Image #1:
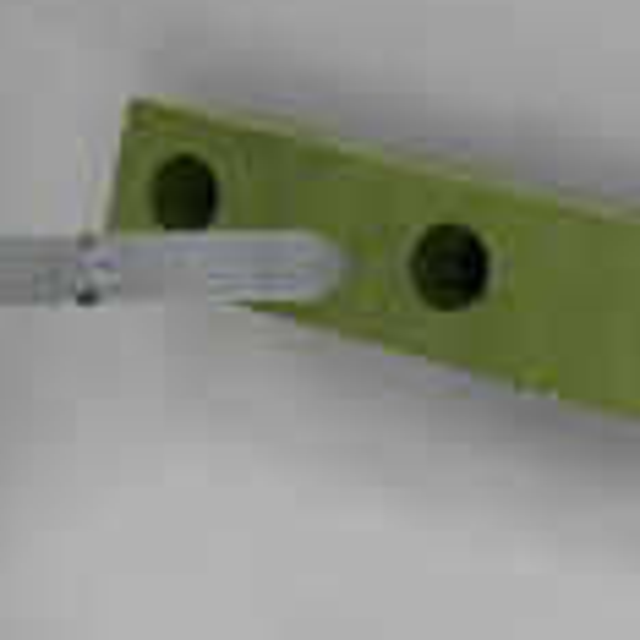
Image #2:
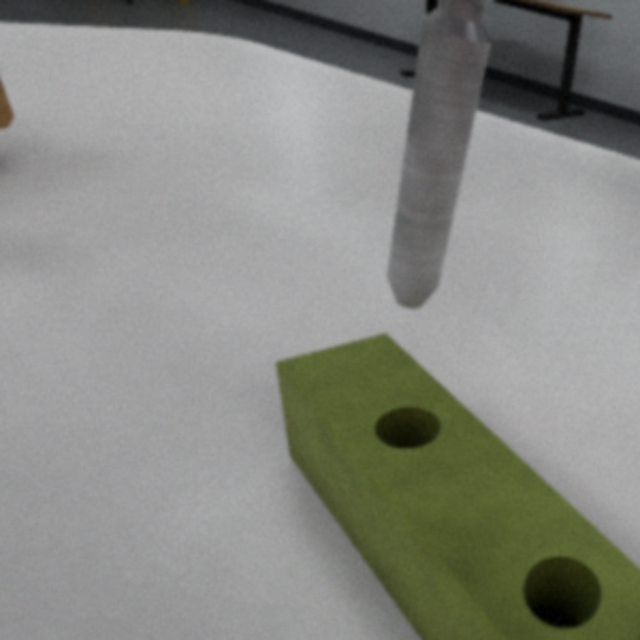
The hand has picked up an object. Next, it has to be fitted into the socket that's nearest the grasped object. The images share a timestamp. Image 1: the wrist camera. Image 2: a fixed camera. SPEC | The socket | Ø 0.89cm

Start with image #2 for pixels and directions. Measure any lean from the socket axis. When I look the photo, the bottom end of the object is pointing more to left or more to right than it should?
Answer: left
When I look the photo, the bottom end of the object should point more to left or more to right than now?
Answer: right
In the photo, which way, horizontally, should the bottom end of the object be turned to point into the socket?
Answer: Right
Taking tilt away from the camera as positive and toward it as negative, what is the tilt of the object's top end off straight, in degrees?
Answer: -6°
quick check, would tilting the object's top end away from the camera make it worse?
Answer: no
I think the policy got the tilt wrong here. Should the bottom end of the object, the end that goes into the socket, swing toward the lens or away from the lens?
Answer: toward
